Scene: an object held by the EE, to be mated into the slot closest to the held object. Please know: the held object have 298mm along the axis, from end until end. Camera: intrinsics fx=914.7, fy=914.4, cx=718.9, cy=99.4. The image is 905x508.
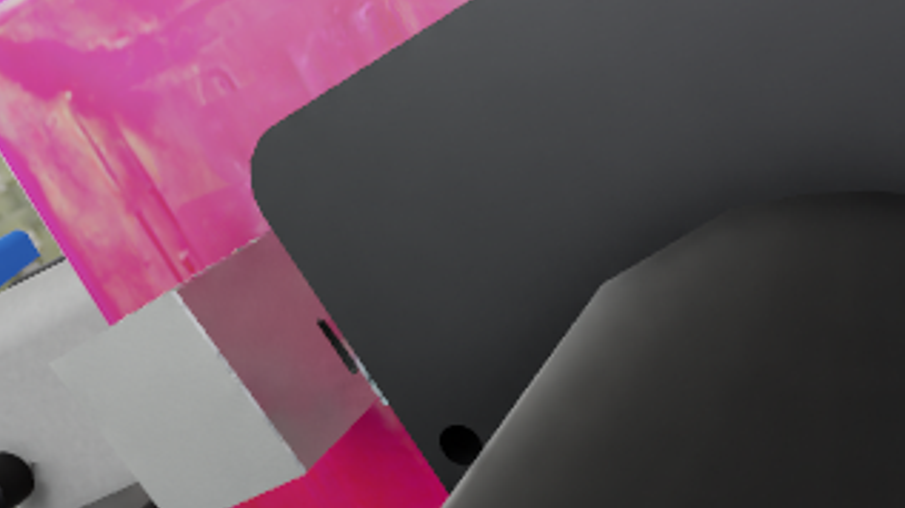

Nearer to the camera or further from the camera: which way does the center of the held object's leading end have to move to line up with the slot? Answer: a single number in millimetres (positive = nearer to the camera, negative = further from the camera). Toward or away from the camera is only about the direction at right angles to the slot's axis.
-2
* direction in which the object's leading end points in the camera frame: [-0.81, 0.41, 0.42]
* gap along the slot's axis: 7 mm
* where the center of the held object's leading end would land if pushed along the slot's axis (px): [348, 389]
